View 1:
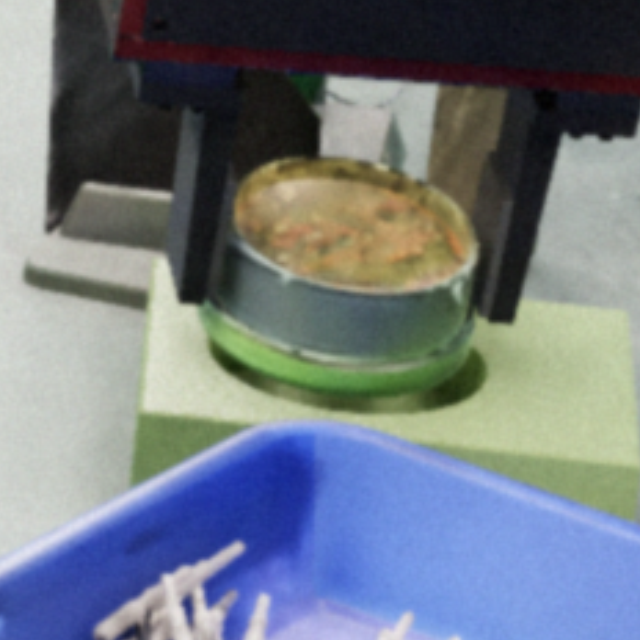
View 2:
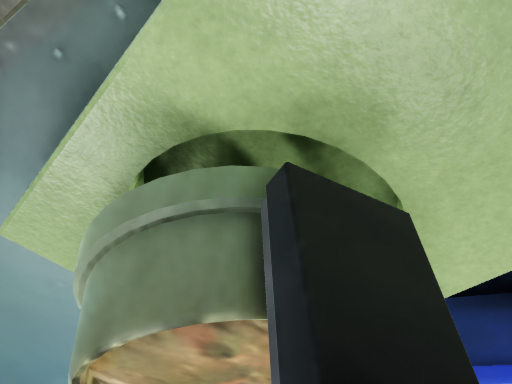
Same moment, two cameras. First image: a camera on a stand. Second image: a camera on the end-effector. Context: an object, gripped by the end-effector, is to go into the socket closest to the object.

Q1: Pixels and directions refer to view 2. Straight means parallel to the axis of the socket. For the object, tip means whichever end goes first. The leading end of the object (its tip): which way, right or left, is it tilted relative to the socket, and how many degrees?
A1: Left, 10.3°
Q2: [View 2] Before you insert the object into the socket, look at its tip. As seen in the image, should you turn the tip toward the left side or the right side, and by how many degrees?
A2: The right side, 10.3 degrees
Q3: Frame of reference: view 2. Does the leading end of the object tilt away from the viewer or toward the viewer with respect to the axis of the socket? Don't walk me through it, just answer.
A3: toward
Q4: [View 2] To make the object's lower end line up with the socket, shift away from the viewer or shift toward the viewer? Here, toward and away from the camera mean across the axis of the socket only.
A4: toward
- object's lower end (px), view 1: (332, 322)
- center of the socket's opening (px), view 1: (347, 356)
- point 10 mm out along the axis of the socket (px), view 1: (352, 321)
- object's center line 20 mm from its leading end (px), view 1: (345, 259)
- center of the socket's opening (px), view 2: (262, 245)
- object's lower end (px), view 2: (232, 266)
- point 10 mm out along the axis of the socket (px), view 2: (258, 276)
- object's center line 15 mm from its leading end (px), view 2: (235, 321)
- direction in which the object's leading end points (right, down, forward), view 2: [-0.07, -0.73, 0.68]
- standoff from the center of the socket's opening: 7.2 mm
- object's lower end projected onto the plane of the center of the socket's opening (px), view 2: (236, 245)
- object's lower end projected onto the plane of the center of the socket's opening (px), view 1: (329, 347)
